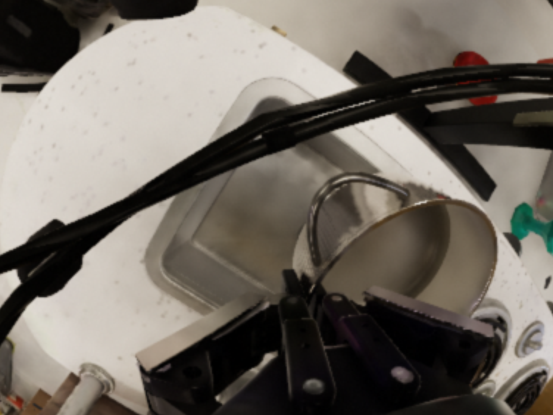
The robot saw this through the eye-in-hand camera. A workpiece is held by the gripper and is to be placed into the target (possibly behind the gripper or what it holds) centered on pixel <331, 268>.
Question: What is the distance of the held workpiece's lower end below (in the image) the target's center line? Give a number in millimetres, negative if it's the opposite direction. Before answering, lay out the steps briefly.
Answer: Leading end at (371, 248), target at (331, 268)
Gap along the axis ≈ 15.1 mm
Pushed straight in, it lands at (364, 241)
Its miss has a component of 27.9 px up in the image
Scale that way ≈ 1.26 px/mm
Offset = 27.9 / 1.26 = 22.1 mm
Answer: -22.1

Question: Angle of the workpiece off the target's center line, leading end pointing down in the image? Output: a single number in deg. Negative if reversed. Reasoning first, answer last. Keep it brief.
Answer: Leading end at (371, 248)
30 mm back along its center line: (389, 273)
If it were straight, that would be at (387, 263)
The difference has a component of 10.9 px down in the image
At about 1.53 px/mm, that's 10.9 / 1.53 = 7.1 mm
Its tail end leans asin(7.1 / 30) = 14° that way, so its leading end points up in the image
Answer: -14

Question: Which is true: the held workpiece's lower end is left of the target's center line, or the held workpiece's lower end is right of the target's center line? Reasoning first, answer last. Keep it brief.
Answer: Leading end at (371, 248), target at (331, 268)
Gap along the axis ≈ 15.1 mm
Pushed straight in, it lands at (364, 241)
Its miss has a component of 29.6 px right
Scale that way ≈ 1.24 px/mm
Offset = 29.6 / 1.24 = 23.9 mm
Answer: right
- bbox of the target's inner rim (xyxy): [153, 89, 473, 387]
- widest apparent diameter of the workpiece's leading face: 144 px
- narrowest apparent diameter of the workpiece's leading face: 109 px
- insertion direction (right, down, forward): [0.09, -0.28, 0.96]
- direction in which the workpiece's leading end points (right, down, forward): [-0.02, -0.50, 0.87]
